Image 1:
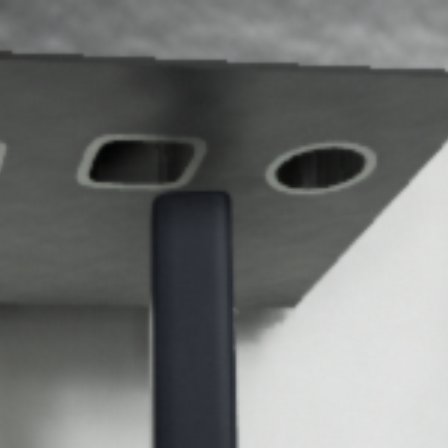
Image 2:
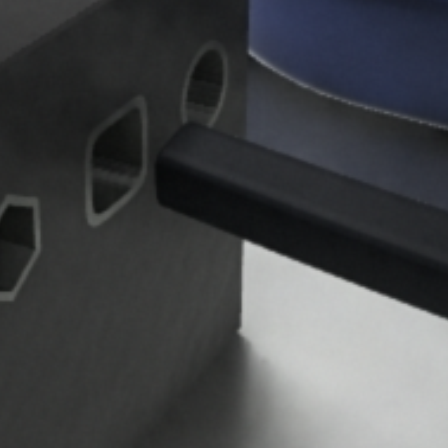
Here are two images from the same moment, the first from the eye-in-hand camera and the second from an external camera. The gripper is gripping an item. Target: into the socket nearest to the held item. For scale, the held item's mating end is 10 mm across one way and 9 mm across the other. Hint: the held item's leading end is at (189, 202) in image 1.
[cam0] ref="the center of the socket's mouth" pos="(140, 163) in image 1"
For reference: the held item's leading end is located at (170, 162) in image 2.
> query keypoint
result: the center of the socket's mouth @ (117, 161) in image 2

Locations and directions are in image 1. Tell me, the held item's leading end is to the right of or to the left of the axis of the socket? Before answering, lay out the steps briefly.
Leading end at (189, 202), socket at (140, 163)
Gap along the axis ≈ 3.7 mm
Pushed straight in, it lands at (188, 173)
Its miss has a component of 47.2 px to the right
Scale that way ≈ 8.22 px/mm
Offset = 47.2 / 8.22 = 5.7 mm
Final answer: Right

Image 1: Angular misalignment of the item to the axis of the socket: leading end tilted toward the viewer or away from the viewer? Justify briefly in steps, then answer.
If it were straight, the item would be seen about 65° from end-on
It's seen about 70° from end-on
Its rear end leans 70 - 65 = 5° away from the viewer, so its leading end points toward the viewer
Final answer: Toward

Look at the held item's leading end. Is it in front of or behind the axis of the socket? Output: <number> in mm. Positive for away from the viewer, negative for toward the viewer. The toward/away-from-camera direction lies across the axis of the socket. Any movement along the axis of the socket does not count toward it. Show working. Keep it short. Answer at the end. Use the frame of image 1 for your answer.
Image 1: leading end at (189, 202), socket at (140, 163)
Image 2: leading end at (170, 162), socket at (117, 161)
Let g be the gap along the axis, d the offset away from image 1's camera, and s the offset to the right in image 1
s ≈ 5.7 mm
In image 1 it looks 5.0 mm out along the axis: 0.9 g + 0.44 d - 0.01 s = 5.0
In image 2 it looks -1.6 mm across the axis (down is positive): 0.68 d - 0.74 s = -1.6
Solving: g = 3.7 mm, d = 3.8 mm
Final answer: 3.8

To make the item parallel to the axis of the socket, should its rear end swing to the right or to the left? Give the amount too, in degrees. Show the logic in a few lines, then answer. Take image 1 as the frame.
Leading end at (189, 202)
20 mm back along its center line: (192, 363)
If it were straight, that would be at (194, 359)
The difference has a component of 1.9 px to the left
At about 8.2 px/mm, that's 1.9 / 8.2 = 0.2 mm
Its rear end leans asin(0.2 / 20) = 1° that way, so its leading end points to the right
Final answer: 1° right

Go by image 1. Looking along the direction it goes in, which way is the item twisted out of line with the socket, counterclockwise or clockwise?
It's twisted 9° counterclockwise out of line.

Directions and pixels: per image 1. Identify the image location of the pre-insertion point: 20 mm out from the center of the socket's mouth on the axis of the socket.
(145, 322)

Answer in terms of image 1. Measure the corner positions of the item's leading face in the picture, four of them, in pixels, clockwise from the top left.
(152, 191), (233, 187), (224, 213), (146, 216)

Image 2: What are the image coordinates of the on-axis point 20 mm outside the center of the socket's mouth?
(268, 201)

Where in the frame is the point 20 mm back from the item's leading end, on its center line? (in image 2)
(320, 212)

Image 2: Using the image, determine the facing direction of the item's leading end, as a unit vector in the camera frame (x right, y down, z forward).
[-0.87, -0.27, 0.41]

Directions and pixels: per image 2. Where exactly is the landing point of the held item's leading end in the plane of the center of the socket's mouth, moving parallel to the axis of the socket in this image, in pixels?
(144, 155)

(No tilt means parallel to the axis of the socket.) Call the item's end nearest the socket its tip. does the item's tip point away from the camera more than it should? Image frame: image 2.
no

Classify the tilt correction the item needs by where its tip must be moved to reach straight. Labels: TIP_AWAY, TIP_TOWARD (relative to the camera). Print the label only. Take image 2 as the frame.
TIP_AWAY
